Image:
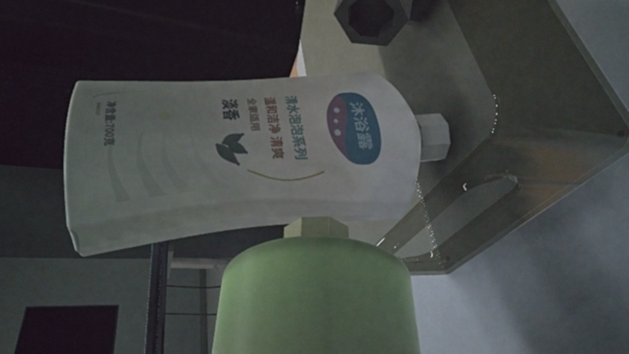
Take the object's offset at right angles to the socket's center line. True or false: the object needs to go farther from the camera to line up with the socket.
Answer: False
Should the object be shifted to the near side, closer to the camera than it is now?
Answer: Yes
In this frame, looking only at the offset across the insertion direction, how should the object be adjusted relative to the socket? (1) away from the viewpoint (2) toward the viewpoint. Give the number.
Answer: 2
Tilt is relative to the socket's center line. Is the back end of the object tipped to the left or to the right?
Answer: right
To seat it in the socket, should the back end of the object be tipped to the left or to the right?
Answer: left
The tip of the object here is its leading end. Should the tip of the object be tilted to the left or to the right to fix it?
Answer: The tip should be tilted to the right.
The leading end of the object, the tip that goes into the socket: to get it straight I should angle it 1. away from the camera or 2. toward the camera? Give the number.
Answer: 2
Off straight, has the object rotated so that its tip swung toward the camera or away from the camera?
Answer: Away from the camera
